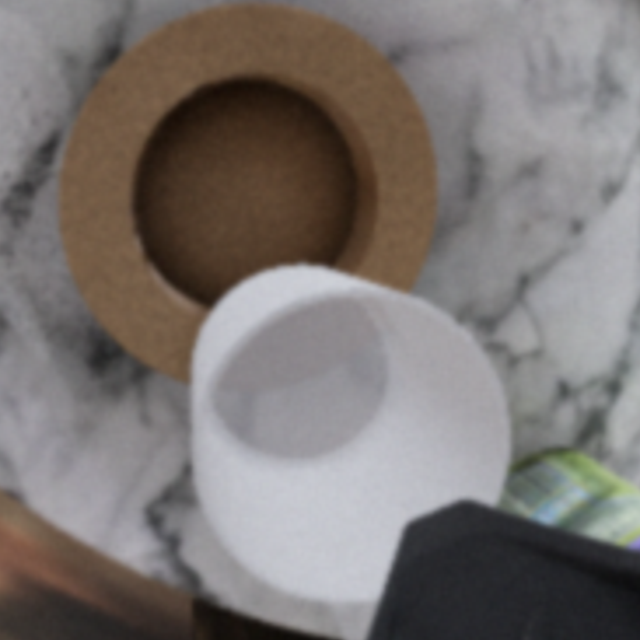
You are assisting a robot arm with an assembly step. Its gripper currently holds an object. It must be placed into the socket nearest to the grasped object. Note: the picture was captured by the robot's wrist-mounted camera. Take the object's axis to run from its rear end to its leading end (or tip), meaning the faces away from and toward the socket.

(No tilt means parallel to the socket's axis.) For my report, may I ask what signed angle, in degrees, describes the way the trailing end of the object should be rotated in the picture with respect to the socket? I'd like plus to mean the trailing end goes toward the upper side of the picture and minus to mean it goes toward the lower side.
-7°
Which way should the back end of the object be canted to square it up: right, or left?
It should be canted right.
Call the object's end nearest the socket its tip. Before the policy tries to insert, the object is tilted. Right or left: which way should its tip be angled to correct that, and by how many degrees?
Left, 5 degrees
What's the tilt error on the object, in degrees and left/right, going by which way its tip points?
5° right
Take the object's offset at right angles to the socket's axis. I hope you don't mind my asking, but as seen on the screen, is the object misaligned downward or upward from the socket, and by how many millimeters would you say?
Downward, 34.9 mm
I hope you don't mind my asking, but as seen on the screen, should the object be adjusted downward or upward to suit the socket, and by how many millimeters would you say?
Upward, 34.9 mm
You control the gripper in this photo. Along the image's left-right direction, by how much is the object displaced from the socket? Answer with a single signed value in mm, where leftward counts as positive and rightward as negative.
-5.0 mm
